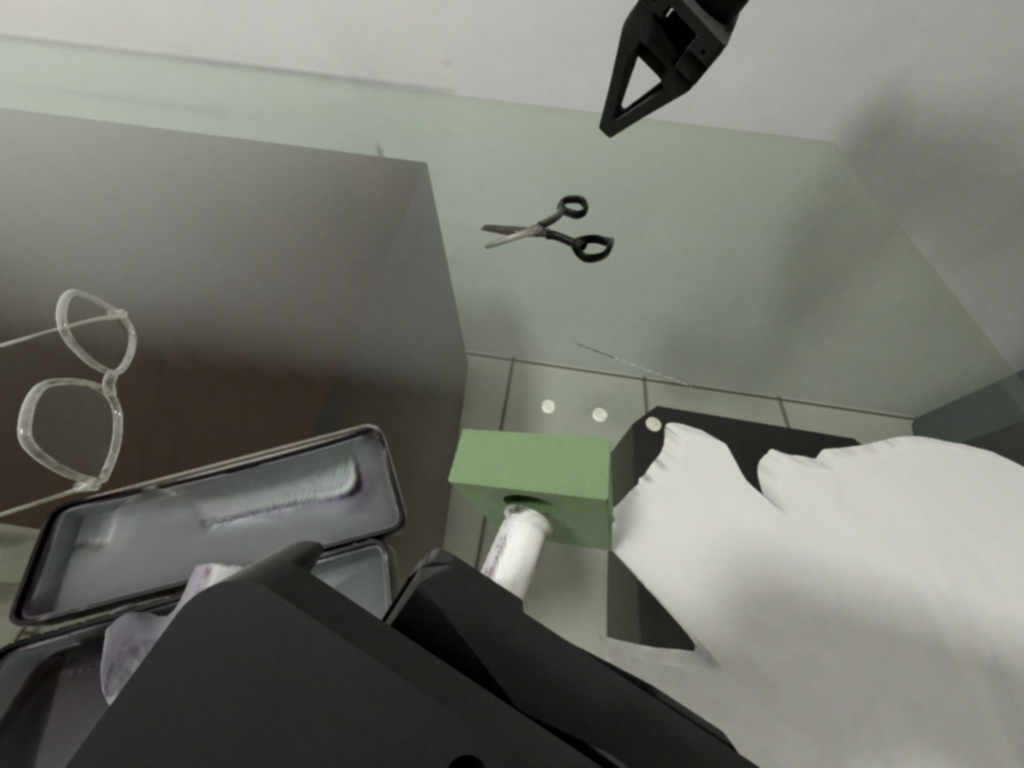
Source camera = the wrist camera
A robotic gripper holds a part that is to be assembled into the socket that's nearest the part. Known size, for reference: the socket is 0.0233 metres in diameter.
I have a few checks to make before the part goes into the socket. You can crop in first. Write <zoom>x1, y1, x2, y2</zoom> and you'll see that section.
<zoom>440, 490, 600, 650</zoom>
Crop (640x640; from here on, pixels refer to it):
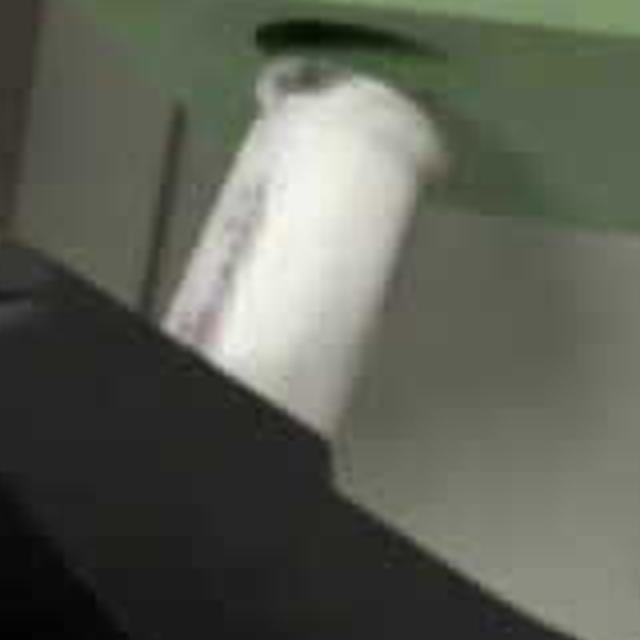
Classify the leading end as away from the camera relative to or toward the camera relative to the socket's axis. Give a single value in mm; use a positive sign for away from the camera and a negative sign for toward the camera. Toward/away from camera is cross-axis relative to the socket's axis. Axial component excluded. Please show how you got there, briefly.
Leading end at (360, 106), socket at (359, 57)
Gap along the axis ≈ 4.7 mm
Pushed straight in, it lands at (367, 61)
Its miss has a component of 2.4 px away from the camera
Scale that way ≈ 2.51 px/mm
Offset = 2.4 / 2.51 = 1.0 mm
Answer: 1.0
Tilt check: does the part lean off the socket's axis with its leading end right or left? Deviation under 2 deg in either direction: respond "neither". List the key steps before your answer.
Leading end at (360, 106)
20 mm back along its center line: (285, 297)
If it were straight, that would be at (328, 314)
The difference has a component of 44.3 px left
At about 10.24 px/mm, that's 44.3 / 10.24 = 4.3 mm
Its back end leans asin(4.3 / 20) = 12° that way, so its leading end points right
Answer: Right
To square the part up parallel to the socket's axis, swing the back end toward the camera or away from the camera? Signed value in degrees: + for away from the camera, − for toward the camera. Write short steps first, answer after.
If it were straight, the part would be seen about 77° from end-on
It's seen about 74° from end-on
Its back end leans 77 - 74 = 3° toward the camera, so its leading end points away from the camera
Answer: 3
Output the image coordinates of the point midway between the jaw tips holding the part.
(194, 521)
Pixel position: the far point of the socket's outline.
(355, 84)
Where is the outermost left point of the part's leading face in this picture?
(267, 65)
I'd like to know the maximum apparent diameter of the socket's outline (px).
220
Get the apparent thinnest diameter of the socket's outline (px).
59
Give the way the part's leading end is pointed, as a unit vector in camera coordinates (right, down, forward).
[0.40, -0.73, 0.55]
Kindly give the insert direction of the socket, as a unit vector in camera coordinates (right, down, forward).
[0.19, -0.82, 0.54]
